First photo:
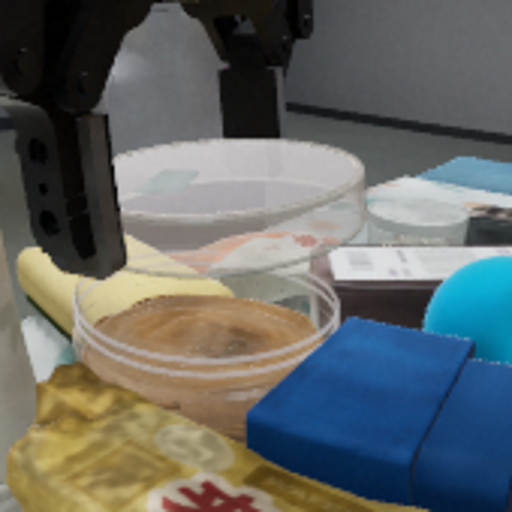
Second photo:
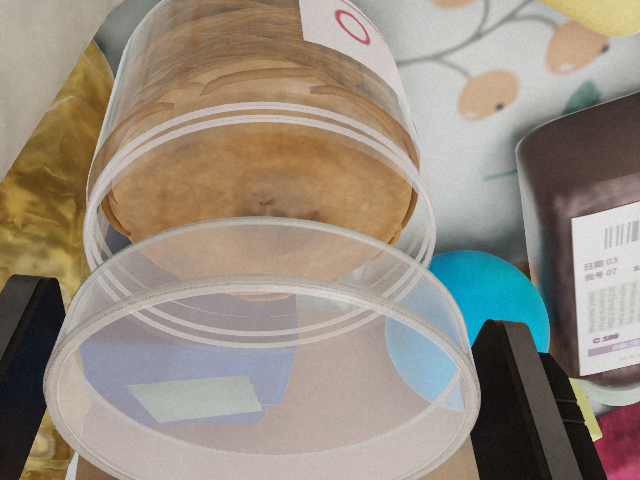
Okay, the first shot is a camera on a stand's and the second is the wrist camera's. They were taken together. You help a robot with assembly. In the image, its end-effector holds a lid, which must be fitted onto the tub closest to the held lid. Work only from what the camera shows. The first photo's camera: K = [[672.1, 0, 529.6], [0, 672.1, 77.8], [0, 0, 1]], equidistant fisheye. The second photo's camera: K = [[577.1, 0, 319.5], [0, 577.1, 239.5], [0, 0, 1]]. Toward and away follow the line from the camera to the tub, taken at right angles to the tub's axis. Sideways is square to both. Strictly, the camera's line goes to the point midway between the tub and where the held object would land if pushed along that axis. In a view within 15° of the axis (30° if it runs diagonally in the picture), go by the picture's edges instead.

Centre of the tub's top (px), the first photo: (205, 295)
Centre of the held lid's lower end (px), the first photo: (222, 219)
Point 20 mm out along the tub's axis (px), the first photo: (204, 230)
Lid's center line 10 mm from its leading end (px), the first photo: (219, 185)
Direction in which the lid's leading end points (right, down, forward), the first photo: [-0.01, 0.99, 0.12]
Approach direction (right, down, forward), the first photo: [-0.10, 0.99, 0.05]
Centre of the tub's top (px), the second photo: (265, 258)
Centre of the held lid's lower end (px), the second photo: (269, 362)
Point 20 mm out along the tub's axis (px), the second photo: (267, 331)
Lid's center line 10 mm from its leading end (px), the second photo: (267, 404)
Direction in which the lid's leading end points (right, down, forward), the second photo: [-0.01, -0.69, 0.73]
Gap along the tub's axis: 24.2 mm
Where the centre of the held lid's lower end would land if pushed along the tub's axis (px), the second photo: (266, 273)
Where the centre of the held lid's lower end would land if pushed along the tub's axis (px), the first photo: (223, 298)
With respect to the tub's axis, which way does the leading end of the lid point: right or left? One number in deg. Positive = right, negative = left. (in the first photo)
+6
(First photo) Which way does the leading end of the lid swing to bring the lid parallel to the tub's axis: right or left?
Left
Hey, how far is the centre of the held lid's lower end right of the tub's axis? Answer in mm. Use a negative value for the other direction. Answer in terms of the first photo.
+5.2
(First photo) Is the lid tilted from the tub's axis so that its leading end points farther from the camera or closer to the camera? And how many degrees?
Farther, 2°
